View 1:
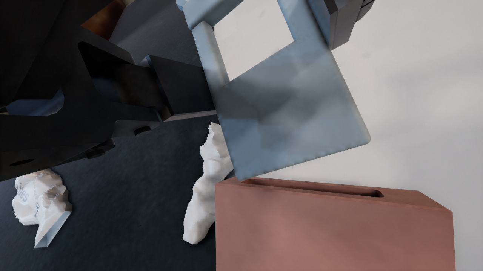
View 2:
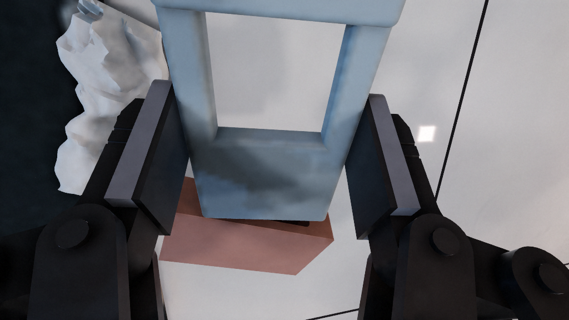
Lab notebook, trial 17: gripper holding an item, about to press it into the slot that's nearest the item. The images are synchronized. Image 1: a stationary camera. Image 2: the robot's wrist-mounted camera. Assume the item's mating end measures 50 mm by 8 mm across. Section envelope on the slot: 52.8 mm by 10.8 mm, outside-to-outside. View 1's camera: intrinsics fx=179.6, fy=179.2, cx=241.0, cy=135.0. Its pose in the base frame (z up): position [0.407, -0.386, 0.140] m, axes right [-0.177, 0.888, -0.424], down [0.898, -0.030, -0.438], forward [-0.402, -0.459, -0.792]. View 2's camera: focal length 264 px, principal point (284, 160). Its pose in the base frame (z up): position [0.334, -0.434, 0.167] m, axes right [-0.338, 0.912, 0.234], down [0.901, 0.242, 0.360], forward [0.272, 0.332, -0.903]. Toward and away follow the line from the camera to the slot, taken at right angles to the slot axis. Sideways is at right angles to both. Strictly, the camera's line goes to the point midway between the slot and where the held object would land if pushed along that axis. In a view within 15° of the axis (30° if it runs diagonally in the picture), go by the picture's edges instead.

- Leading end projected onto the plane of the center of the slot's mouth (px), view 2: (257, 225)
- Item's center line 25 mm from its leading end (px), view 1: (272, 103)
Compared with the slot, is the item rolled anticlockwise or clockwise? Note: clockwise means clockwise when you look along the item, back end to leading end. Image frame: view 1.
Clockwise
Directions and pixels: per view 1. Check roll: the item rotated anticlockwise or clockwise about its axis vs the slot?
Clockwise
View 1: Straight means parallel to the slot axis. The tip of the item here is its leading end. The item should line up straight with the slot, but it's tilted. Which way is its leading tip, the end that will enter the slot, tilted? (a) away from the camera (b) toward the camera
b
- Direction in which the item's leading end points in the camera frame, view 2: [-0.09, 0.71, 0.70]
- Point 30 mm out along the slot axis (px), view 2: (284, 166)
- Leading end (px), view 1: (295, 164)
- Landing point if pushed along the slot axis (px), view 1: (295, 191)
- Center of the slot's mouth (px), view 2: (258, 208)
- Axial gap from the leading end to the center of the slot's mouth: 9.9 mm
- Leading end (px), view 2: (265, 213)
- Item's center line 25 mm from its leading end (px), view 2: (267, 172)
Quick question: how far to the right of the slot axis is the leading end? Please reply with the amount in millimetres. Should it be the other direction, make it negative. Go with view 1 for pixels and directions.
-2.4
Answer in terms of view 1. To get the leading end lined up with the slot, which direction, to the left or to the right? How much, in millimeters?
2.4 mm right
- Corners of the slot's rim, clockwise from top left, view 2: (203, 187), (307, 208), (310, 227), (199, 207)
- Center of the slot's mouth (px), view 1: (302, 186)
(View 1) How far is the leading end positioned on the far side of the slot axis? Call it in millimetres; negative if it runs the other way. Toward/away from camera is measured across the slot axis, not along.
-8.9
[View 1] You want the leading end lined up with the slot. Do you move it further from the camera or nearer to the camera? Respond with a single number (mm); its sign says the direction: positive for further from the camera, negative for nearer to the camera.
8.9
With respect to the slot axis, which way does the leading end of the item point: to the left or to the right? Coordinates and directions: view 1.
Right
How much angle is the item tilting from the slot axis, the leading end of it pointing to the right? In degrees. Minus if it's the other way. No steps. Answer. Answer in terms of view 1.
19
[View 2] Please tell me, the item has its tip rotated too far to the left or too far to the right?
Too far to the right.
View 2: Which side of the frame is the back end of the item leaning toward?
Left
